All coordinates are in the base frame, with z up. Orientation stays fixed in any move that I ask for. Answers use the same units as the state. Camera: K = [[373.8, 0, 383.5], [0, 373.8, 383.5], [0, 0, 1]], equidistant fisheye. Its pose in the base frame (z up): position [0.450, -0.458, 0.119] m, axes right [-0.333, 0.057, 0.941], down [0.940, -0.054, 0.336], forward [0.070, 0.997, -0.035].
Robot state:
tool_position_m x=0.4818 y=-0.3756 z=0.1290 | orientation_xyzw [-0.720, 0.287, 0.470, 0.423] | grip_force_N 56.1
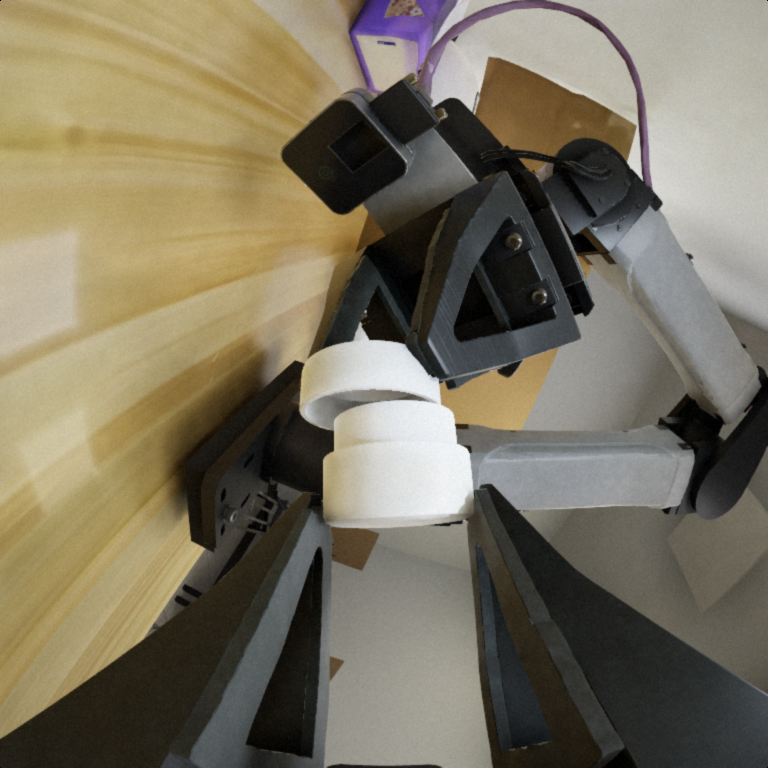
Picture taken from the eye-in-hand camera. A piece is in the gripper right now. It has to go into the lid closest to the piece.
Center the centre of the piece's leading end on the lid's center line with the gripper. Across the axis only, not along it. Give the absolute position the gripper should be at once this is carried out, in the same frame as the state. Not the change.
x=0.4829 y=-0.3777 z=0.1236
